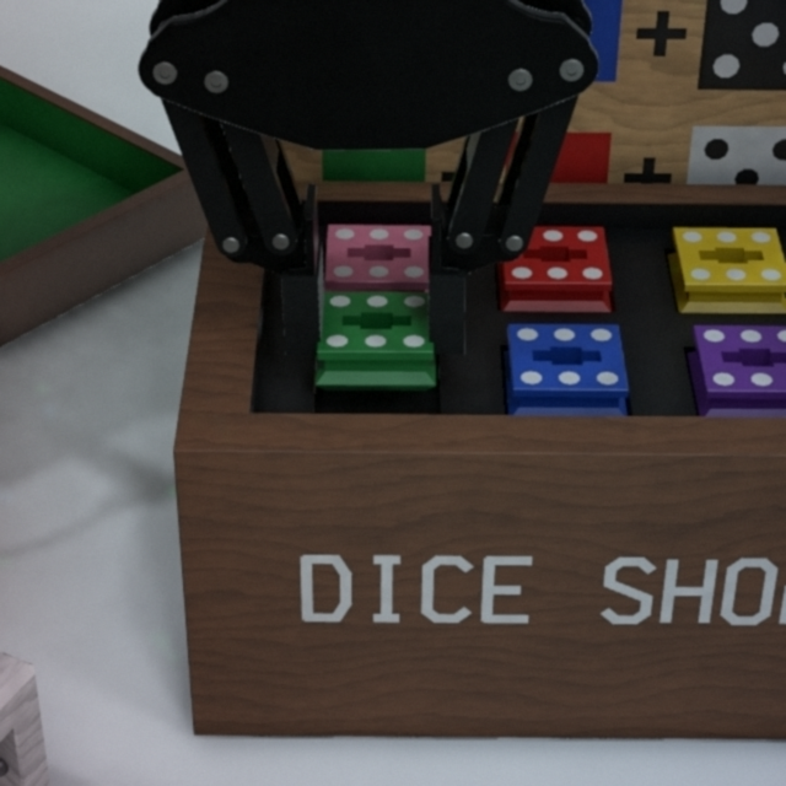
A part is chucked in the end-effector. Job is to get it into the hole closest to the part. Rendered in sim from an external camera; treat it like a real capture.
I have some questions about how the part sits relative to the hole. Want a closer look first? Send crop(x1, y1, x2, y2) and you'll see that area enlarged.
crop(260, 280, 510, 530)
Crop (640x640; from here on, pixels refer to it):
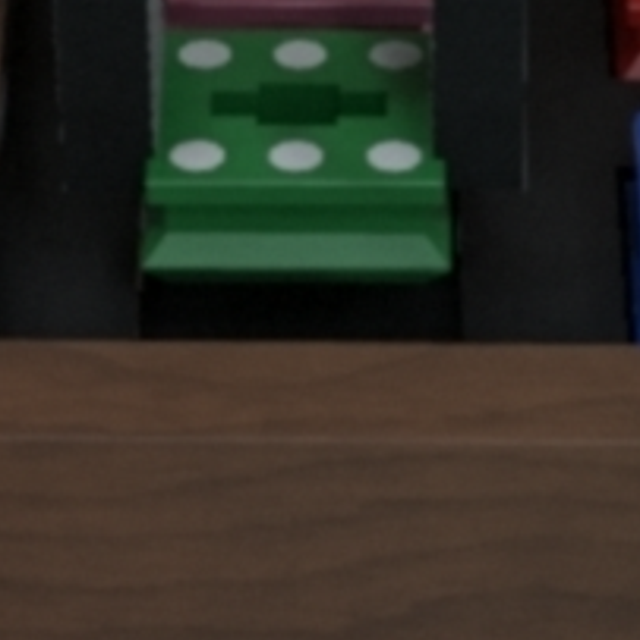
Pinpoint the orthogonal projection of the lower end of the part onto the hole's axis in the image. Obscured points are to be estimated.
[300, 217]
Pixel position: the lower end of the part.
[299, 211]
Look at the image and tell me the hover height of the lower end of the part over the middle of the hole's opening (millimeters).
4.1 mm
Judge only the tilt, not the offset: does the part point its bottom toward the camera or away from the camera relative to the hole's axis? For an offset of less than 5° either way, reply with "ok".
ok
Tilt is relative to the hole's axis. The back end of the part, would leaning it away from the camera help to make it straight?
No
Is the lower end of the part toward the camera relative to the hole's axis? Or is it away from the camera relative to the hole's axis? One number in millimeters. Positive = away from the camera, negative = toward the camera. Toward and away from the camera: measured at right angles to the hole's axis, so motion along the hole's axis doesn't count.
0.9
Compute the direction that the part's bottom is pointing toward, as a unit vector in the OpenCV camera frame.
[0.01, 0.83, 0.56]
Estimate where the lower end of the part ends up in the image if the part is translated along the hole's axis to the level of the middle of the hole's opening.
[299, 249]
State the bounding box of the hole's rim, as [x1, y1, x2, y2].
[132, 162, 464, 354]
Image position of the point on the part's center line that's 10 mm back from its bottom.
[298, 114]
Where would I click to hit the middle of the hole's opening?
[300, 255]
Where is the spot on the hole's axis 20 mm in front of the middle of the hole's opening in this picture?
[300, 66]
